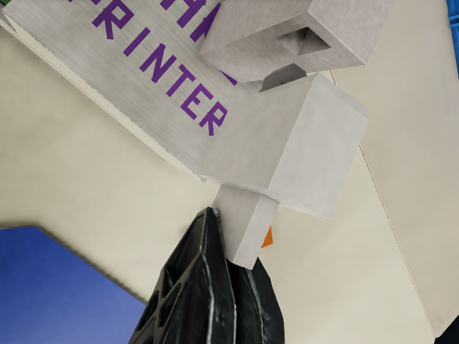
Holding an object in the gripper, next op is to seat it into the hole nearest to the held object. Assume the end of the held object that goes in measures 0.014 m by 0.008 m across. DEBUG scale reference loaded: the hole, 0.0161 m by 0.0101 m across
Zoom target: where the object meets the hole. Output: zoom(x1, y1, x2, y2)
zoom(190, 0, 420, 230)
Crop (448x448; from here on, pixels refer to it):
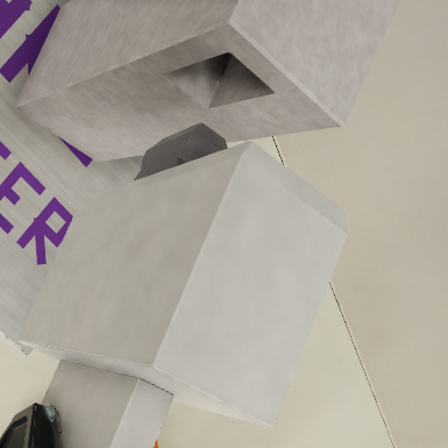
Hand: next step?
Swing the object's tail end 5 degrees farther from the camera, pivoting on its leading end. Roll it 6 degrees clockwise, as seen from its tail end. Shift the object 5.8 mm closer to the camera. Then slide it straight in.
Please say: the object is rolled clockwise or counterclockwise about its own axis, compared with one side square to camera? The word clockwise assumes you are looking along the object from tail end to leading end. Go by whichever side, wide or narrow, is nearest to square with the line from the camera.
Clockwise
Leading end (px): [193, 138]
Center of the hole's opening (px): [216, 83]
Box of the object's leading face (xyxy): [158, 117, 232, 156]
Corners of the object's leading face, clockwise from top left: [158, 136], [201, 117], [232, 140], [187, 156]
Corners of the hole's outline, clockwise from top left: [163, 74], [229, 51], [276, 93], [206, 109]
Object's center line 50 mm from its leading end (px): [70, 424]
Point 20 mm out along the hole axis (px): [162, 200]
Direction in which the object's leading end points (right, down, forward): [0.40, -0.91, 0.12]
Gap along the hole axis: 6.9 mm
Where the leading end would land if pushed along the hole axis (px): [211, 100]
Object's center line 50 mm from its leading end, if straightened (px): [64, 419]
